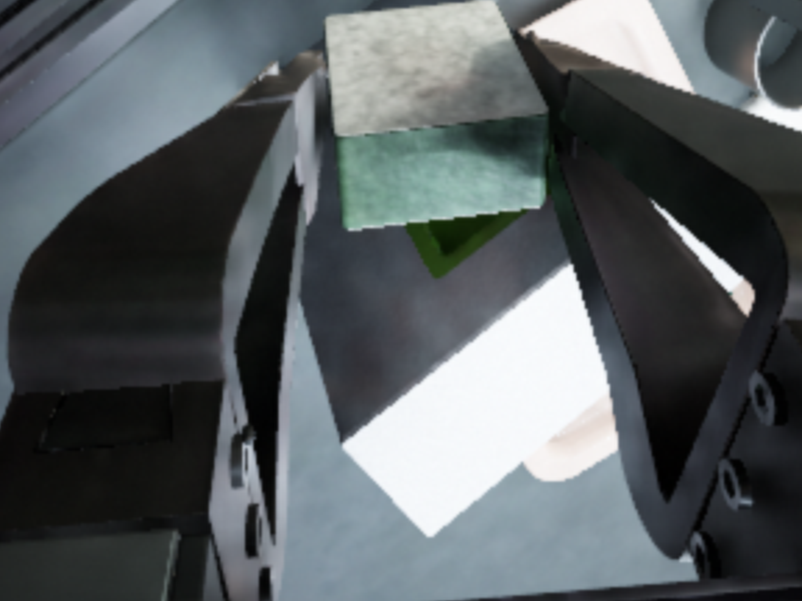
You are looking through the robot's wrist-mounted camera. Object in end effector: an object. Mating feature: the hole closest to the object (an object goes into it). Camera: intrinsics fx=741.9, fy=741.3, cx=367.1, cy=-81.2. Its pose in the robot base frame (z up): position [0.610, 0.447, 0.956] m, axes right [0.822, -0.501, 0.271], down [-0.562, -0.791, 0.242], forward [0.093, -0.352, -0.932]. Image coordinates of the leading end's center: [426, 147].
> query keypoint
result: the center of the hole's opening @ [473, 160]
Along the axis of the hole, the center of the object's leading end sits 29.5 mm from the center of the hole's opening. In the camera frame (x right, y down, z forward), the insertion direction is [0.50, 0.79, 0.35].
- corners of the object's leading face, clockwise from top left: [329, 98], [492, 80], [546, 209], [341, 234]
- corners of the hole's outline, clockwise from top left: [386, 164], [498, 80], [577, 155], [442, 259]
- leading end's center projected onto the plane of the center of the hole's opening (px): [492, 243]
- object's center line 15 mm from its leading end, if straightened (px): [389, 94]
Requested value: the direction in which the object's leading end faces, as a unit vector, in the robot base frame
[-0.43, -0.89, -0.15]
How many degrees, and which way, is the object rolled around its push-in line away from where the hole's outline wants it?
14° clockwise.
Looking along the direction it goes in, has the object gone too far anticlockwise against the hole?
No
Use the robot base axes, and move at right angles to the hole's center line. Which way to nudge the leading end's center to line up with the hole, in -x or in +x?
+x
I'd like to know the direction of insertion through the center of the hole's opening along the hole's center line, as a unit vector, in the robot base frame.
[0.00, -1.00, 0.00]
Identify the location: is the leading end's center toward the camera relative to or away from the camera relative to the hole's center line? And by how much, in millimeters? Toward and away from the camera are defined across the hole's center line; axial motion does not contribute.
24.4 mm toward
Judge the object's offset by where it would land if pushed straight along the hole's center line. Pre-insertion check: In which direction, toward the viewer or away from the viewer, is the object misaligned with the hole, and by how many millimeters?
Toward the viewer, 24.4 mm
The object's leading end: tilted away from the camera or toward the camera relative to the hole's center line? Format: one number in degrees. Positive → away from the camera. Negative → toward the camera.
9
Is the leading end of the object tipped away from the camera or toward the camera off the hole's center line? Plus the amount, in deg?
9 degrees away
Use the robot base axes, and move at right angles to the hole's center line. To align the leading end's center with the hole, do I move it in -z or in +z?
-z
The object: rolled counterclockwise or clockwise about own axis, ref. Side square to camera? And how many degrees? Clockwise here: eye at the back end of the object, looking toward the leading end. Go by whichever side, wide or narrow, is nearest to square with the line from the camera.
9 degrees counterclockwise
